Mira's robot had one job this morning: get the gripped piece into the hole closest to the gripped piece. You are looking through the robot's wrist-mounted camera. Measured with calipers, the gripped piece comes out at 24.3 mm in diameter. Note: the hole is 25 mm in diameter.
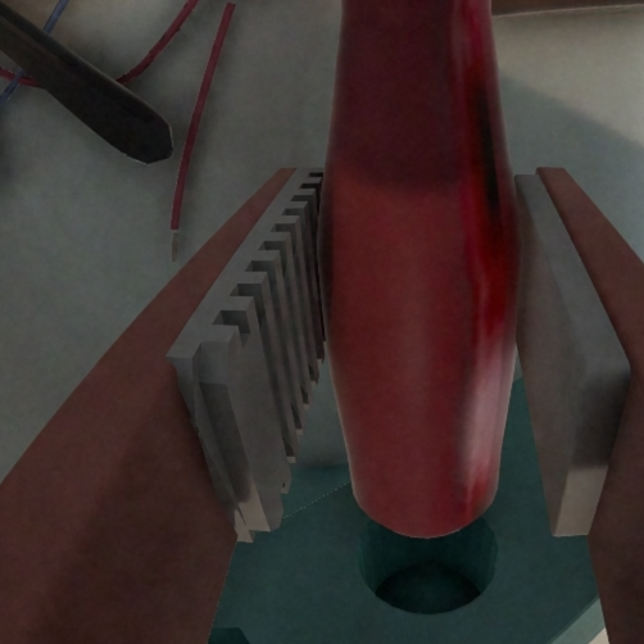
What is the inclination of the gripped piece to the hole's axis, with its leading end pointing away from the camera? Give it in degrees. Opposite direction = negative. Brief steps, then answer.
If it were straight, the gripped piece would be seen about 35° from end-on
It's seen about 42° from end-on
Its tail end leans 42 - 35 = 7° further from the camera, so its leading end points nearer to the camera
Answer: -7

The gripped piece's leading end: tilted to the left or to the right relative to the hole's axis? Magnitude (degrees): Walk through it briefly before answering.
Leading end at [425, 498]
50 mm back along its center line: [419, 194]
If it were straight, that would be at [425, 214]
The difference has a component of 7.2 px to the left
At about 9.04 px/mm, that's 7.2 / 9.04 = 0.8 mm
Its tail end leans asin(0.8 / 50) = 1° that way, so its leading end points to the right
Answer: 1° right

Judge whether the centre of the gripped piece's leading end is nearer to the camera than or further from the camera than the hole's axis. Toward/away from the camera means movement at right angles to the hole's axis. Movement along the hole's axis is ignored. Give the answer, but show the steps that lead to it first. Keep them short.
Leading end at [425, 498], hole at [427, 551]
Gap along the axis ≈ 14.5 mm
Pushed straight in, it lands at [425, 543]
Its miss has a component of 8.6 px further from the camera
Scale that way ≈ 4.66 px/mm
Offset = 8.6 / 4.66 = 1.8 mm
Answer: further

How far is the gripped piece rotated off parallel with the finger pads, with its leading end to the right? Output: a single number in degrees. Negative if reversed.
0
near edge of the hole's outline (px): [427, 614]
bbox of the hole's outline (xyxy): [356, 495, 498, 614]
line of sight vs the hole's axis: 30°
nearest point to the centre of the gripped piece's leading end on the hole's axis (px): [427, 507]
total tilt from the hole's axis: 7°
